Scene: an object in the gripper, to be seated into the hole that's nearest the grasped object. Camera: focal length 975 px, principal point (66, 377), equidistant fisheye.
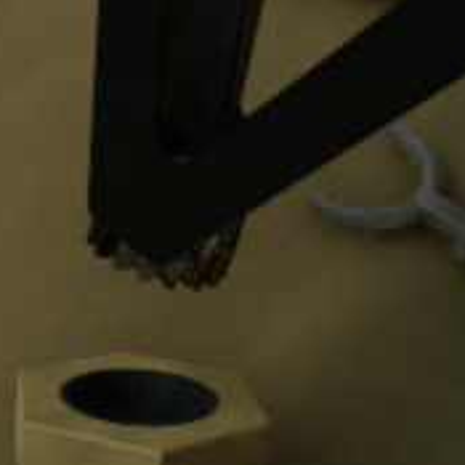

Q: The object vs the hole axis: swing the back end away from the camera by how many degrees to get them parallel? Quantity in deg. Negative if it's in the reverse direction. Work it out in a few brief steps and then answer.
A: If it were straight, the object would be seen about 77° from end-on
It's seen about 67° from end-on
Its back end leans 77 - 67 = 10° closer to the camera, so its leading end points farther from the camera
=> 10

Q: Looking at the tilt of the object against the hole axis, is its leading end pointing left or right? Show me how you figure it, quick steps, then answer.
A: Leading end at (156, 254)
10 mm back along its center line: (175, 192)
If it were straight, that would be at (160, 186)
The difference has a component of 15.4 px right
At about 7.09 px/mm, that's 15.4 / 7.09 = 2.2 mm
Its back end leans asin(2.2 / 10) = 13° that way, so its leading end points left
=> left

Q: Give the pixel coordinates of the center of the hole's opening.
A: (139, 395)

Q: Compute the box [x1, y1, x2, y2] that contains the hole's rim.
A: [67, 370, 210, 423]

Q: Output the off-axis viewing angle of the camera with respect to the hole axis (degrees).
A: 69

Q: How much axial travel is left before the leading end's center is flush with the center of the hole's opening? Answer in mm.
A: 21.2 mm

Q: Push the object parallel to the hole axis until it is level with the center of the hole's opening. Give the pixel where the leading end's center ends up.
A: (146, 392)
